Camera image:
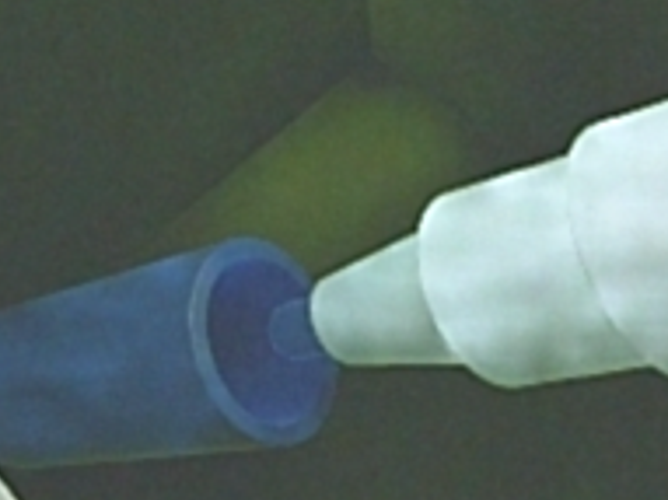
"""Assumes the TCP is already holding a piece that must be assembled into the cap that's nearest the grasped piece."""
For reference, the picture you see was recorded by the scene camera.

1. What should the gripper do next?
It's lined up and straight, so slide it straight in.

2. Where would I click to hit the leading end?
[282, 334]

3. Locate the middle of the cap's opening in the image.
[267, 338]

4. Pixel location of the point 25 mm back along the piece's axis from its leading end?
[584, 263]

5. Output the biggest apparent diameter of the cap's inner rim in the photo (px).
173 px

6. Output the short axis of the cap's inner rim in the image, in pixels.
113 px

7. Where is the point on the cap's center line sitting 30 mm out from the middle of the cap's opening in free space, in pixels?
[642, 265]

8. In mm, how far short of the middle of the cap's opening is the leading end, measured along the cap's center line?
2 mm

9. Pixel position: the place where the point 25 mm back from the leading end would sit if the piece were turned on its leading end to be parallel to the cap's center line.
[589, 274]

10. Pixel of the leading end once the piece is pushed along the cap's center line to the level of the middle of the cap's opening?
[263, 337]

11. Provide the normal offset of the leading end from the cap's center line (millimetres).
0 mm
